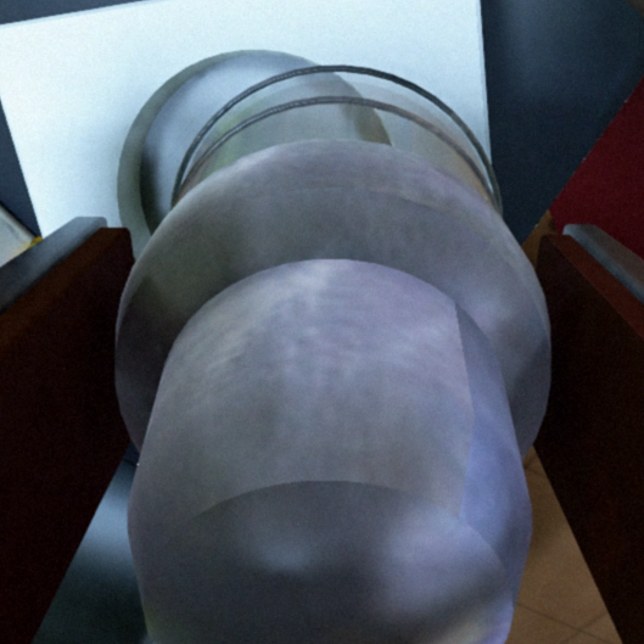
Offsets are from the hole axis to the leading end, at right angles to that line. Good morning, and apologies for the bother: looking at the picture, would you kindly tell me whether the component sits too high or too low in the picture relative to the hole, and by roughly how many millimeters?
Too low, by 2.6 mm

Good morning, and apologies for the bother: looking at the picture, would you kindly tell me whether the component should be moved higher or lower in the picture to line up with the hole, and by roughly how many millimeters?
Higher, by 2.6 mm

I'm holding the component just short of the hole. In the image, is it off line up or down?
down

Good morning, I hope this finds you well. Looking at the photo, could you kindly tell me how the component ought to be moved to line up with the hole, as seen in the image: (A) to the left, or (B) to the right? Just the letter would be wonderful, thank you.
A

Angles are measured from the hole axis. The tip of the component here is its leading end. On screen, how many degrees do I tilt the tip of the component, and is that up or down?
8°, down

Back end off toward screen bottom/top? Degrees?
Toward screen bottom, 8°
